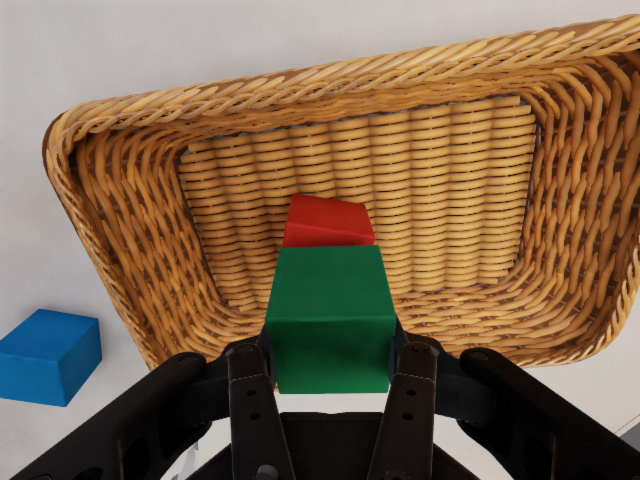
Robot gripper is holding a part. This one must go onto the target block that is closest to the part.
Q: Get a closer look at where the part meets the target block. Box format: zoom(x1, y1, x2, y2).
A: zoom(240, 180, 440, 380)
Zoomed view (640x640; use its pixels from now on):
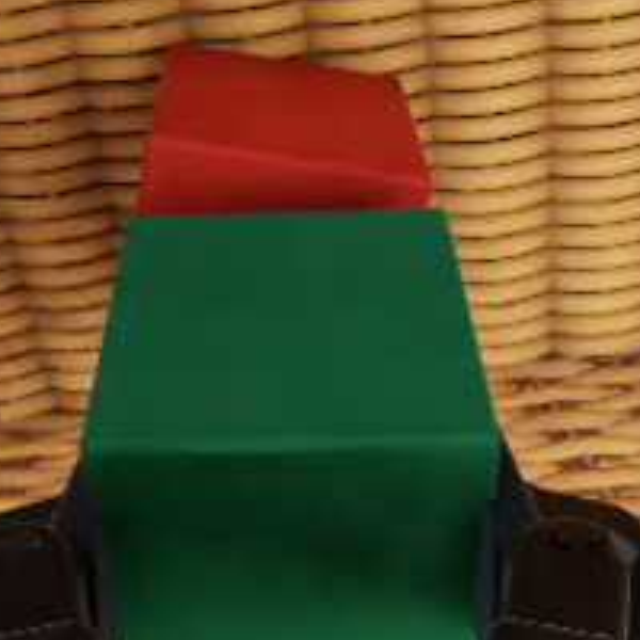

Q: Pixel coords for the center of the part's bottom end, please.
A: [290, 328]

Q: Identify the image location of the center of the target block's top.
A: [267, 282]

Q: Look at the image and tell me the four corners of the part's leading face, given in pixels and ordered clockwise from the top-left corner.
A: [127, 213], [446, 203], [433, 428], [157, 433]

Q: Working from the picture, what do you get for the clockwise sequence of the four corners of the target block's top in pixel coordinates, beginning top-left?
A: [144, 135], [437, 179], [375, 410], [114, 375]

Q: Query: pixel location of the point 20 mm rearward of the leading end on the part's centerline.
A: [291, 412]

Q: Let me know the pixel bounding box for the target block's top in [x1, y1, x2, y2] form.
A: [114, 135, 437, 410]

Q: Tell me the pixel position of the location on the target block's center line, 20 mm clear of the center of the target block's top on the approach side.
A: [268, 348]

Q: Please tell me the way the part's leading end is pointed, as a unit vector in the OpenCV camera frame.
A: [0.02, -0.54, 0.84]

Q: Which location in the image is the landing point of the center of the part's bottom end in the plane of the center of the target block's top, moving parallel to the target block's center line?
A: [288, 293]

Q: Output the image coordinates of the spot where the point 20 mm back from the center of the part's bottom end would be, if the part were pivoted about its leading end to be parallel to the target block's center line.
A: [293, 402]

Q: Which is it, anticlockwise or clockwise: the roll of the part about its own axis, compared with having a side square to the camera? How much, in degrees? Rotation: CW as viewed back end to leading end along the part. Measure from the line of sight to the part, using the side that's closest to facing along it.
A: 1.2 deg anticlockwise

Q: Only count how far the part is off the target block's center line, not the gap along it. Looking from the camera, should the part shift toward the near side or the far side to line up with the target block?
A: Near side

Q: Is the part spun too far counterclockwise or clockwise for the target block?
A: Counterclockwise

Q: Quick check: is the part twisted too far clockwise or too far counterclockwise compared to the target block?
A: counterclockwise

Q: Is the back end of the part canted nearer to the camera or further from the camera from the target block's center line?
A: further

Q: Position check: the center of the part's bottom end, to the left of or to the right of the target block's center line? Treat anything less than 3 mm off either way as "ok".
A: right

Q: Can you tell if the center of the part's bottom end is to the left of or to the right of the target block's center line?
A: right
